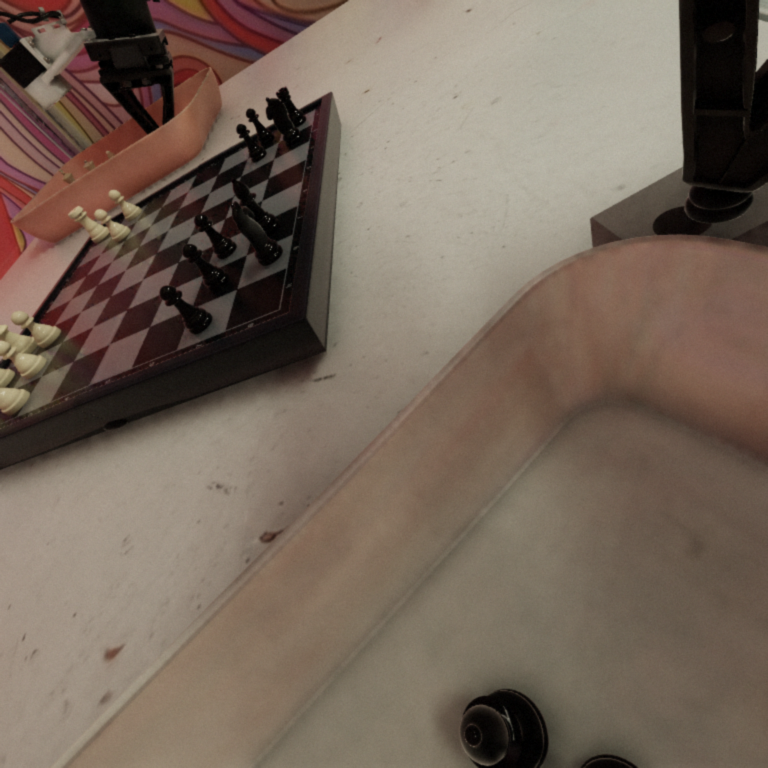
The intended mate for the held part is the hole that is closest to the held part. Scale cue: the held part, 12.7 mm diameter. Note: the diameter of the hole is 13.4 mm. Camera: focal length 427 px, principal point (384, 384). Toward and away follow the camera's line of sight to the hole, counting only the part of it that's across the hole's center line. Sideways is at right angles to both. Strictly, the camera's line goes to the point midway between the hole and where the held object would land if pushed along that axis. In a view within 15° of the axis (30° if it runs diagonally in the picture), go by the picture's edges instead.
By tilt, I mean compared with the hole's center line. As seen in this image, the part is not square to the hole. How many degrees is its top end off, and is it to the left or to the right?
2 degrees, to the right
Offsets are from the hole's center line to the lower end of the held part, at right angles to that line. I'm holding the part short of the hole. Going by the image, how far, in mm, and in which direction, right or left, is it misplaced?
7 mm, right
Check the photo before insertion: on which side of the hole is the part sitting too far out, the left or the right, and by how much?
The right, 7 mm
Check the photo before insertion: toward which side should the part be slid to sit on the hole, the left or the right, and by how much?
The left, 7 mm
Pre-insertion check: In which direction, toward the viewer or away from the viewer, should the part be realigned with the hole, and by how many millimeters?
Away from the viewer, 6 mm
